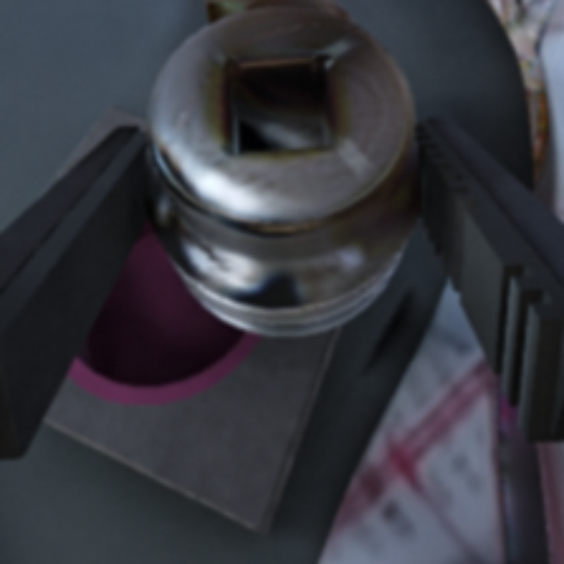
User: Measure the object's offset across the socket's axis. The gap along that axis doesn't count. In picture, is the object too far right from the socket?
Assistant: Yes
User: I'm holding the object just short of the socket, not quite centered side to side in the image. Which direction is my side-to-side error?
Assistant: Rightward.
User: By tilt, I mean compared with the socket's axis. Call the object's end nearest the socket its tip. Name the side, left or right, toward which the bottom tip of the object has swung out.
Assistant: right
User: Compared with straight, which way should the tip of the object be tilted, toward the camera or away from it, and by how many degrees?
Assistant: Toward the camera, 4°
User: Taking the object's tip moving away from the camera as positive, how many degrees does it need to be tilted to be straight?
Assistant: -4°
